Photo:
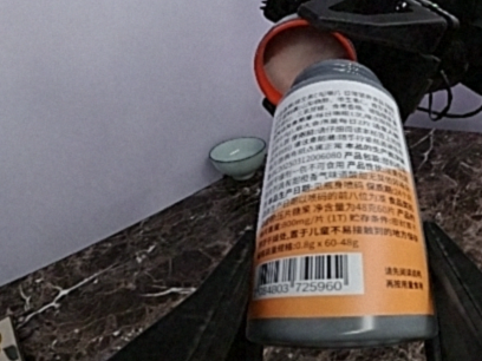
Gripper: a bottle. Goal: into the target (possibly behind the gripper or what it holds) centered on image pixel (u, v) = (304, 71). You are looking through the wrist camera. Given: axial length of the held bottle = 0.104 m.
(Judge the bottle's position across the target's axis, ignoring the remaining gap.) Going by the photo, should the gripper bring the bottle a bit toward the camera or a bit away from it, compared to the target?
A bit toward the camera, 5.7 mm.
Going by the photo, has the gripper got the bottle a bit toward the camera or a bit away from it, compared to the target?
A bit away from the camera, 5.7 mm.
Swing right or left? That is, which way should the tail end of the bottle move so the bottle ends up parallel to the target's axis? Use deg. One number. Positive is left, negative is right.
+2
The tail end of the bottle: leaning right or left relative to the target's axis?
right
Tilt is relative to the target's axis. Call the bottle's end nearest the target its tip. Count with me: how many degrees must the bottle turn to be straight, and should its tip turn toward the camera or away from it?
15 degrees, away from the camera.
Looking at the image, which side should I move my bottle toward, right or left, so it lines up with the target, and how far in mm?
Left, 15.7 mm
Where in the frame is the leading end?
(336, 95)
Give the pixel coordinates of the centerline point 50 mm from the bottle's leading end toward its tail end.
(339, 190)
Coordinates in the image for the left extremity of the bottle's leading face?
(290, 92)
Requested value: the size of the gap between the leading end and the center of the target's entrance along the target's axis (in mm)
11.5 mm
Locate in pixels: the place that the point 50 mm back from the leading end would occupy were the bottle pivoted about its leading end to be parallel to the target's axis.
(338, 165)
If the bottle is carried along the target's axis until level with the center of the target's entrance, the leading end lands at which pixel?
(336, 84)
